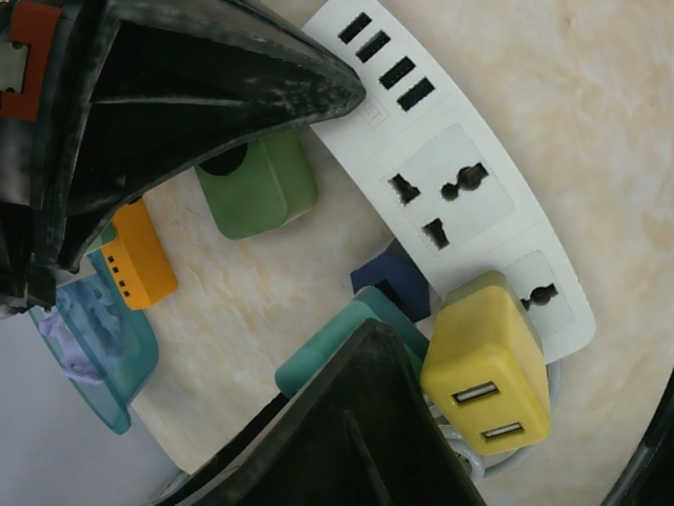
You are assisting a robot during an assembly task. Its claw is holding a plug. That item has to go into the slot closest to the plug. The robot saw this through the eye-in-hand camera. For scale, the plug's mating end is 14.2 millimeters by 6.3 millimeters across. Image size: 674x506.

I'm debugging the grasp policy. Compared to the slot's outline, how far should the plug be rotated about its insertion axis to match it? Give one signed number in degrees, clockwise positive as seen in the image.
12°
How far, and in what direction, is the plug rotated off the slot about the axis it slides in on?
12 degrees counterclockwise
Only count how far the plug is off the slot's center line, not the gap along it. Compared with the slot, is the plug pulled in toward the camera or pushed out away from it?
Pushed out
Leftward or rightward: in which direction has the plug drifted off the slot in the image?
Rightward
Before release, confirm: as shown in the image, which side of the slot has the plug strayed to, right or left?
Right
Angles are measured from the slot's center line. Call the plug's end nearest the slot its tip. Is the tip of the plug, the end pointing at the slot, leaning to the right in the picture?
Yes
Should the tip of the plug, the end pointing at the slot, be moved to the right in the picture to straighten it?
No
